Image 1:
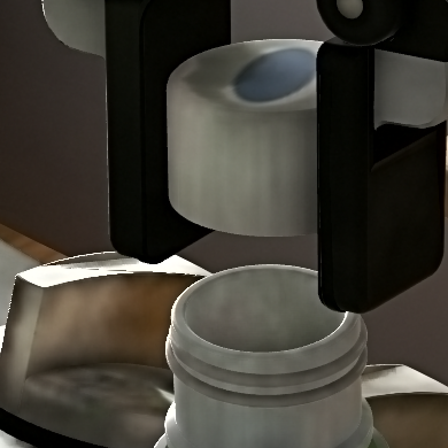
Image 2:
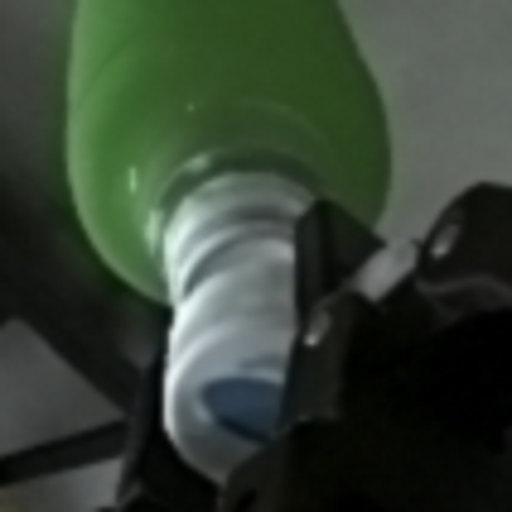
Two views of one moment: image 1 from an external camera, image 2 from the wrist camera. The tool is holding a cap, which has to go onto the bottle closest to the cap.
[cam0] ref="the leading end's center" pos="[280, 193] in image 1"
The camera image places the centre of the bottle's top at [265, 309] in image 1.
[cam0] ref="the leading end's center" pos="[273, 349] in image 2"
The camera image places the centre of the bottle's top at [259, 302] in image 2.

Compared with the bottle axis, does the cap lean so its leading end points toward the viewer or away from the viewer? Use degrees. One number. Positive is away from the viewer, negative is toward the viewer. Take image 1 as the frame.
-7
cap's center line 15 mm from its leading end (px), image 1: [277, 88]
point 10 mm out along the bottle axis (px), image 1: [263, 245]
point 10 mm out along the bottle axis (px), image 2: [266, 335]
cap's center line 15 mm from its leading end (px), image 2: [273, 407]
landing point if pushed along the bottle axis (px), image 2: [260, 289]
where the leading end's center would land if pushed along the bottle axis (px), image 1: [283, 308]
